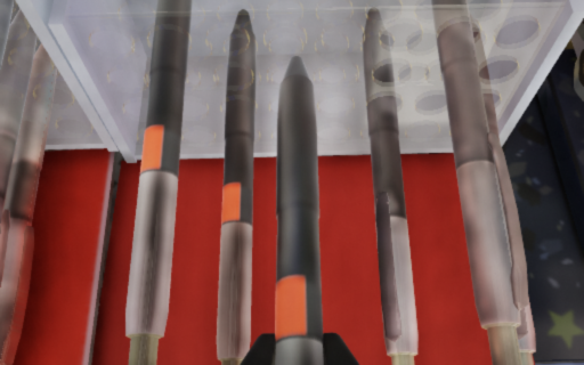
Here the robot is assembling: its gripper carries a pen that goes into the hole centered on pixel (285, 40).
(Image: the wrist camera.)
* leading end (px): [296, 58]
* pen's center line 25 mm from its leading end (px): [296, 117]
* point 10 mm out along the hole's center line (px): [285, 66]
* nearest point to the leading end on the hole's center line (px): [285, 47]
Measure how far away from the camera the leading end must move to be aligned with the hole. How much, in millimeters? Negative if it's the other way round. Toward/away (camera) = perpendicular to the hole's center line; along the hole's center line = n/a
-5
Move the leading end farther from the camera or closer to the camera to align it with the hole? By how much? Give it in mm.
5 mm closer
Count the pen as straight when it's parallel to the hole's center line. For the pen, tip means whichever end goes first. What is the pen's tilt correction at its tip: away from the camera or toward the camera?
The tip needs 9.6° toward the camera.
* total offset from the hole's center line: 6 mm
